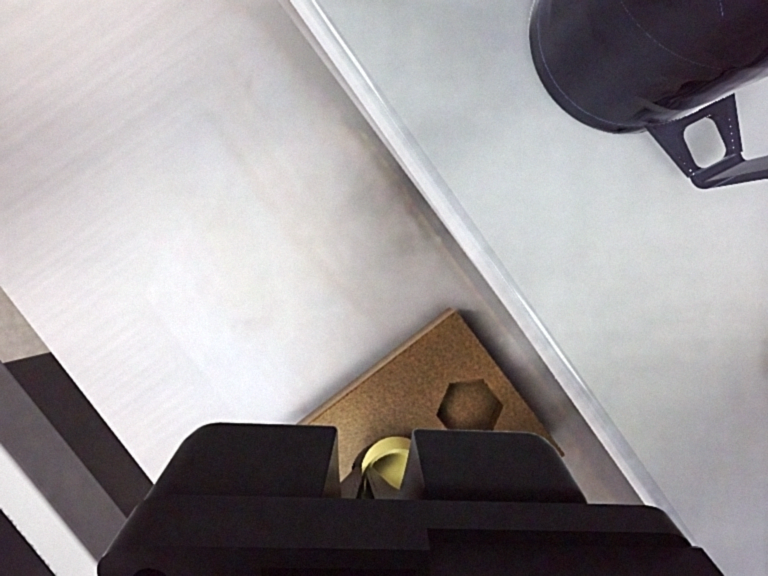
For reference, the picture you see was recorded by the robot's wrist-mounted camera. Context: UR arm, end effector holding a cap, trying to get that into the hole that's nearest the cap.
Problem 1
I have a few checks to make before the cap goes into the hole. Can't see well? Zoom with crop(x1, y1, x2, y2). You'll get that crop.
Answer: crop(290, 380, 470, 560)
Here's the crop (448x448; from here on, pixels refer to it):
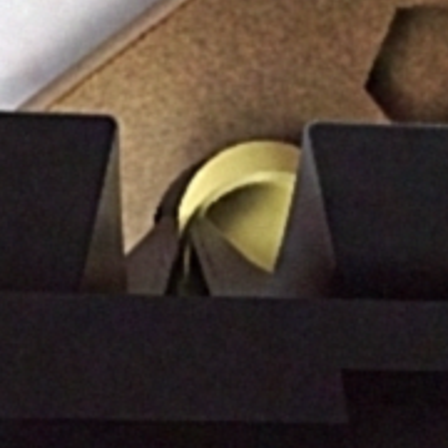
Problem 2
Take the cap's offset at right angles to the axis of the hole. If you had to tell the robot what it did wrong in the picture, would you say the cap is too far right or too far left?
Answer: I'd say it's too far right.
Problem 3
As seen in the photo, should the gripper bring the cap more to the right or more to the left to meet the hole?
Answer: It should bring it more to the left.
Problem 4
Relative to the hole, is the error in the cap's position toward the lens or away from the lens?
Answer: Toward the lens
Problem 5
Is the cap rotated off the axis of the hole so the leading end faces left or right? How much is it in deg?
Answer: 0°
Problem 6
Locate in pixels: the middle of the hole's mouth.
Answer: [238, 235]
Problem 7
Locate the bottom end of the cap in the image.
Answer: [263, 224]
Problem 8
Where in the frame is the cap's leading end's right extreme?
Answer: [349, 215]
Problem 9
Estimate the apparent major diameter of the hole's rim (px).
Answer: 173 px
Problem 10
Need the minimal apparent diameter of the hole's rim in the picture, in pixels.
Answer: 167 px
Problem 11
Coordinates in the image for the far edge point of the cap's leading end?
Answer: [272, 310]
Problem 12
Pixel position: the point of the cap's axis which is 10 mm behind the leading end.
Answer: [267, 255]
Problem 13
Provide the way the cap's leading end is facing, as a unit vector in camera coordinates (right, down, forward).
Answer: [-0.03, 0.01, 1.00]
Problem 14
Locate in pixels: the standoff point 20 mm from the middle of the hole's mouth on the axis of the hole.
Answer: [243, 303]
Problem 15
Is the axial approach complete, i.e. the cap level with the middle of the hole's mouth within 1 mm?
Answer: No
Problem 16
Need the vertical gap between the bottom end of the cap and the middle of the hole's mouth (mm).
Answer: 9.2 mm
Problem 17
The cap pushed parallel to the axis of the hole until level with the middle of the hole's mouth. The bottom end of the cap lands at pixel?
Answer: [260, 198]
